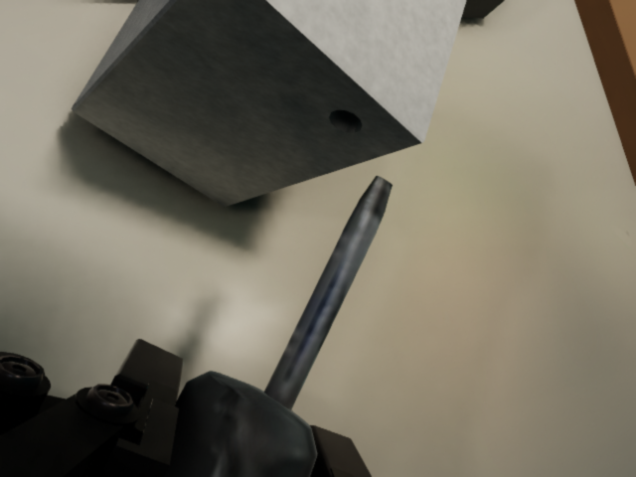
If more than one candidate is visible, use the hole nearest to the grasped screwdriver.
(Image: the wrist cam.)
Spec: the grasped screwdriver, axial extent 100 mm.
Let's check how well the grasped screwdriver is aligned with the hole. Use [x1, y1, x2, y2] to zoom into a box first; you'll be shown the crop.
[270, 70, 560, 360]
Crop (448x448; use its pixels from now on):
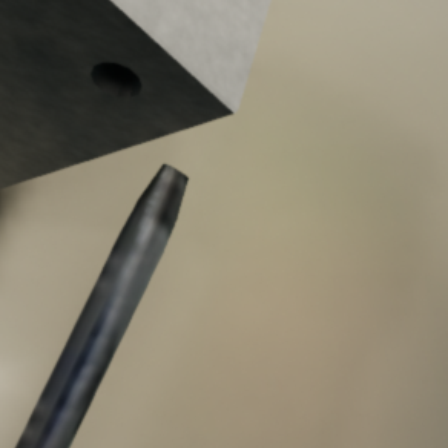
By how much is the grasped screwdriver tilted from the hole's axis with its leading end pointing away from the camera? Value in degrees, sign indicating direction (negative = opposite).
-12
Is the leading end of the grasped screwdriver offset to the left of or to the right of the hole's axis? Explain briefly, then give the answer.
Leading end at (176, 171), hole at (116, 80)
Gap along the axis ≈ 11.2 mm
Pushed straight in, it lands at (202, 90)
Its miss has a component of 84.6 px to the right
Scale that way ≈ 8.61 px/mm
Offset = 84.6 / 8.61 = 9.8 mm
Answer: right
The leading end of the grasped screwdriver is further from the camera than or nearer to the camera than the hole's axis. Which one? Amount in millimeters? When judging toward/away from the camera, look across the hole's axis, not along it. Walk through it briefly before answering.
Leading end at (176, 171), hole at (116, 80)
Gap along the axis ≈ 11.2 mm
Pushed straight in, it lands at (202, 90)
Its miss has a component of 18.7 px nearer to the camera
Scale that way ≈ 5.1 px/mm
Offset = 18.7 / 5.1 = 3.7 mm
Answer: nearer, 3.7 mm
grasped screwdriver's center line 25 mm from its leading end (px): (73, 378)
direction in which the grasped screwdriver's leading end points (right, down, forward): [0.45, -0.88, 0.17]
